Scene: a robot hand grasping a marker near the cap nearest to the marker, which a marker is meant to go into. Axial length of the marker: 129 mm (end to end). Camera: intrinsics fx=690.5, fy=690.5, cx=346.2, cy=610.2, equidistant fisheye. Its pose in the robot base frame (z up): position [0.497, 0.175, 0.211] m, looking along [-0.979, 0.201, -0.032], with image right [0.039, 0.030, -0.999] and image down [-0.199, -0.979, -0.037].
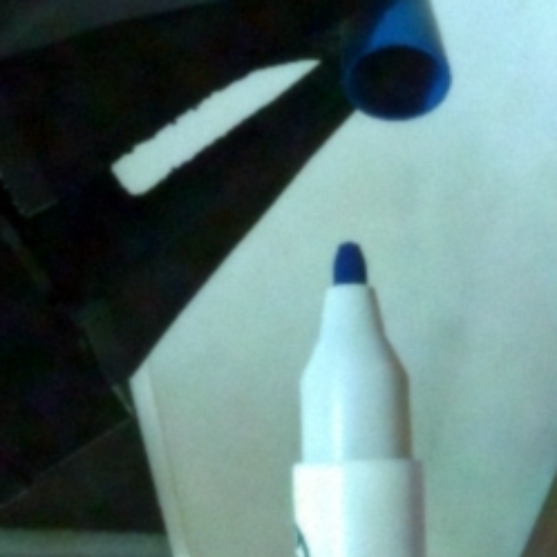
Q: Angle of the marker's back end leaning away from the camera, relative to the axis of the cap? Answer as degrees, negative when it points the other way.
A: +22
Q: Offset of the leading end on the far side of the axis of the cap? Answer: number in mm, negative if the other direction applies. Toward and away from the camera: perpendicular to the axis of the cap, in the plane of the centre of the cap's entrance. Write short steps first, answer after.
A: Leading end at (348, 241), cap at (397, 82)
Gap along the axis ≈ 28.3 mm
Pushed straight in, it lands at (342, 106)
Its miss has a component of 19.9 px further from the camera
Scale that way ≈ 5.22 px/mm
Offset = 19.9 / 5.22 = 3.8 mm
So: +3.8
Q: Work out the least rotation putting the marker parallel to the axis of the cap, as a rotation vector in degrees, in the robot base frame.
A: [-1, -1, 22]
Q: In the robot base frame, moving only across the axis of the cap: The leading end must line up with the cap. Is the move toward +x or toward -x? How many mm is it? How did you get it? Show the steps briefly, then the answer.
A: Move to the right ≈ 8.1 mm, along [0.13, 0.06, -0.99]
Move further from the camera ≈ -3.8 mm, along [-0.99, 0.01, -0.13]
x: 8.1 × 0.13 + -3.8 × -0.99 = 4.8 mm
So: 4.8 mm +x
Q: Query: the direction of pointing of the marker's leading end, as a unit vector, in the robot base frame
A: [0.37, 0.92, 0.08]
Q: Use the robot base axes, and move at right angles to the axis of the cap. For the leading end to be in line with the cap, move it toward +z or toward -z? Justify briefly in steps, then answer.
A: Move to the right ≈ 8.1 mm, along [0.13, 0.06, -0.99]
Move further from the camera ≈ -3.8 mm, along [-0.99, 0.01, -0.13]
z: 8.1 × -0.99 + -3.8 × -0.13 = -7.5 mm
So: -z
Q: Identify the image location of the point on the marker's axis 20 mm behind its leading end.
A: (355, 399)
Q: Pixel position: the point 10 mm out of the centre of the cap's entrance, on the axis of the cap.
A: (403, 122)
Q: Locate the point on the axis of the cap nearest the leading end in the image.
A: (415, 215)
